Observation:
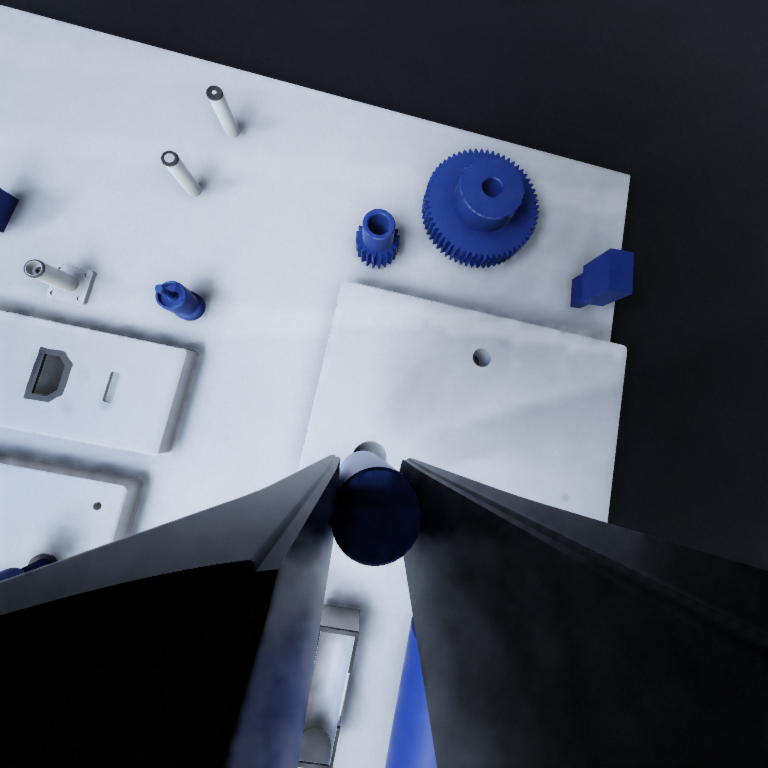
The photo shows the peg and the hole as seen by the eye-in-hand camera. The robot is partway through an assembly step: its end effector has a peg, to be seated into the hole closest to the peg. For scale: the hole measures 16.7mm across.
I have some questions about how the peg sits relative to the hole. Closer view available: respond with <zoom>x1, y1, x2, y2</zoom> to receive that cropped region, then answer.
<zoom>270, 430, 450, 610</zoom>
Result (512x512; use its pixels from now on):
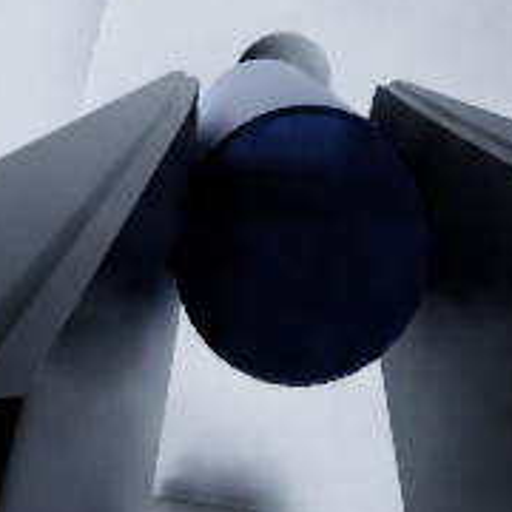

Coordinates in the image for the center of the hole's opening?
x=285, y=84

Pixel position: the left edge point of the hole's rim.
x=232, y=85

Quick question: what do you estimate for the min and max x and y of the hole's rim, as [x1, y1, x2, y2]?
[232, 31, 337, 137]

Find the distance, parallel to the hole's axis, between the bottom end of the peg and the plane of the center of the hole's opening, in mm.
Unclear when looking along the axis: probably 26 to 40 mm. A side view would help.

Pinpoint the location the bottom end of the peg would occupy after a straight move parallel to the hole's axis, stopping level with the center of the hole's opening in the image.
x=262, y=79

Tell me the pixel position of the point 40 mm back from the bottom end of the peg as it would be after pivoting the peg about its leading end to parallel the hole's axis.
x=259, y=262

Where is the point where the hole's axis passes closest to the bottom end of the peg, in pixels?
x=291, y=132

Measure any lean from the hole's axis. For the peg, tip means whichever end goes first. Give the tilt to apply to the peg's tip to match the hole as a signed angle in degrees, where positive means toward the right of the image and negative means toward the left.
+3.4°

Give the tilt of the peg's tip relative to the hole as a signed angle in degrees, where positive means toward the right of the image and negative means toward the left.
-3.4°

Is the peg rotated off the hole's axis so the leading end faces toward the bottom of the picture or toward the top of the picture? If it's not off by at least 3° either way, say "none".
down

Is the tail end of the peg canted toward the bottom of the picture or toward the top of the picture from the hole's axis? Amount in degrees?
up, 5.3°

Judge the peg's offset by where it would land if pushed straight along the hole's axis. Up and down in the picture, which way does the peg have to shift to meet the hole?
Down

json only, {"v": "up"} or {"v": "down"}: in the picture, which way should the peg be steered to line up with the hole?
{"v": "down"}
